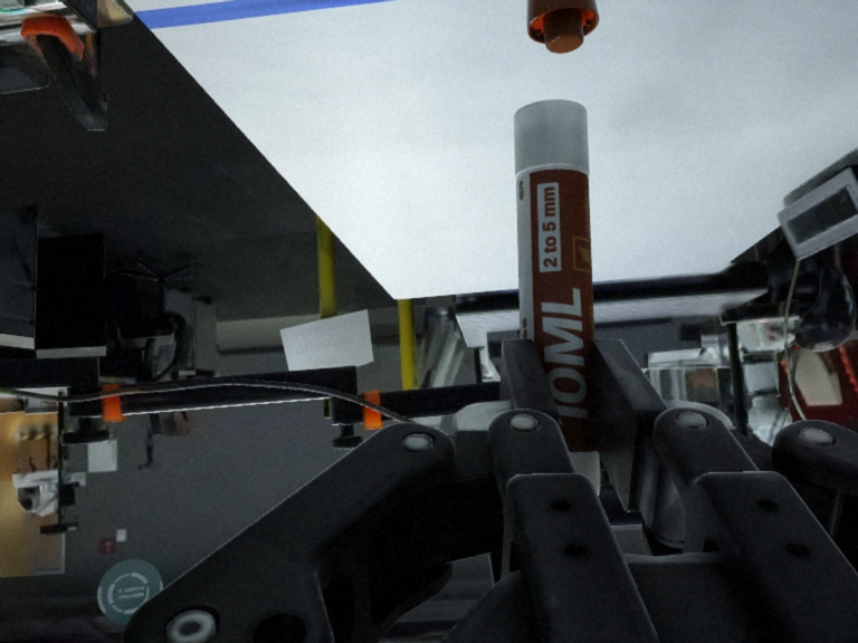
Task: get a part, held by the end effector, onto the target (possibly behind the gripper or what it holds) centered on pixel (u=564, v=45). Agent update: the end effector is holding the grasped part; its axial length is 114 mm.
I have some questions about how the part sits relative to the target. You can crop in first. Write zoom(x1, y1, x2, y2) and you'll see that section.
zoom(370, 0, 750, 380)
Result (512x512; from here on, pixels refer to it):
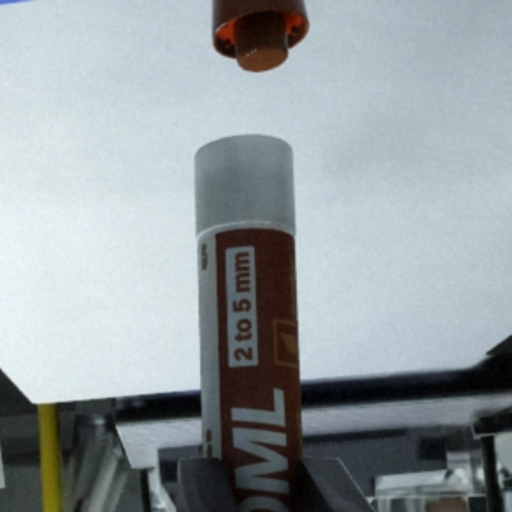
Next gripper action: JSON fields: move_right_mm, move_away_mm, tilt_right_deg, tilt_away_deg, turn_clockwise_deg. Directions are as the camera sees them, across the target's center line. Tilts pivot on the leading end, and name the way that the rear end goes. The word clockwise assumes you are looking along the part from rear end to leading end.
{"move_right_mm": 5.4, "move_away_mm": 12.8, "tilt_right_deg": 4, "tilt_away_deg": 0, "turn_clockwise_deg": 0}
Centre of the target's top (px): [262, 61]
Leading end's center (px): [242, 154]
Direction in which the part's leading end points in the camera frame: [-0.01, -0.99, 0.13]
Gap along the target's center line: 23.7 mm
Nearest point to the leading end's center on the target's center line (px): [275, 175]
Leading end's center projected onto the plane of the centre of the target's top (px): [230, 32]
